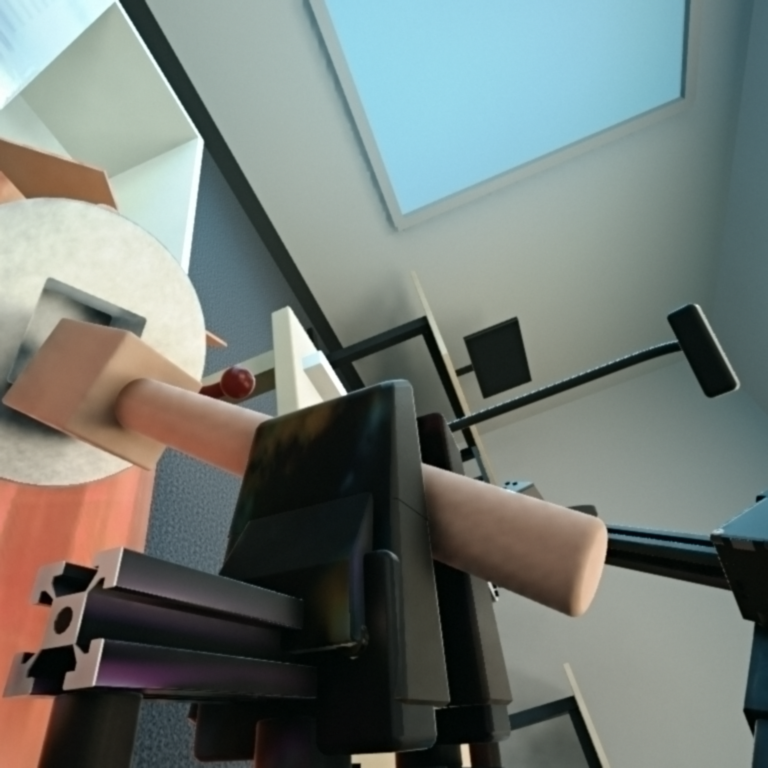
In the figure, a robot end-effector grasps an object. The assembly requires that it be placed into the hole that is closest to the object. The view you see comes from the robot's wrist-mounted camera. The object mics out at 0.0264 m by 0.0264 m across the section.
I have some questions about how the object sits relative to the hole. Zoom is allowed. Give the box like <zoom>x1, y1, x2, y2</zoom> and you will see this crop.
<zoom>0, 230, 380, 610</zoom>
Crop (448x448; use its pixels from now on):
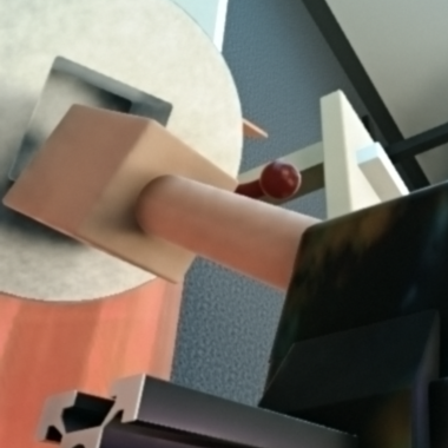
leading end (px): x=88, y=179
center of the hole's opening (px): x=97, y=138
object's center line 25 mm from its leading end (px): x=145, y=198
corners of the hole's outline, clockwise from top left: x=56, y=54, x=174, y=104, x=134, y=212, x=6, y=178
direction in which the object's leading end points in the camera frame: [-0.81, -0.17, 0.56]
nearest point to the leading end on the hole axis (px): x=104, y=139
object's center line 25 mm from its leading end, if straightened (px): x=139, y=192
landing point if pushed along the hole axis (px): x=81, y=177

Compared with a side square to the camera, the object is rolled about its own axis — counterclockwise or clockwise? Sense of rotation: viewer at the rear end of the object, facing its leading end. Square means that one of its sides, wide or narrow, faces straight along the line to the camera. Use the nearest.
clockwise

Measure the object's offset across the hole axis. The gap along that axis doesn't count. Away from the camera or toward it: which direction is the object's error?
Toward the camera.

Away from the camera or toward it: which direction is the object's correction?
Away from the camera.

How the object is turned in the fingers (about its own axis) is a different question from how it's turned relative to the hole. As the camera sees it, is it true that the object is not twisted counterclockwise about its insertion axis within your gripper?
Yes

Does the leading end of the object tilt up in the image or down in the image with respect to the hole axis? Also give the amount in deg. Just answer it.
2.4° up

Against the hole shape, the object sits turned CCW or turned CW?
CW

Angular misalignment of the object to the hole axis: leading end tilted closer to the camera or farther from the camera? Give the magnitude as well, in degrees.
3.8° closer
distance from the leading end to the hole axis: 10.2 mm
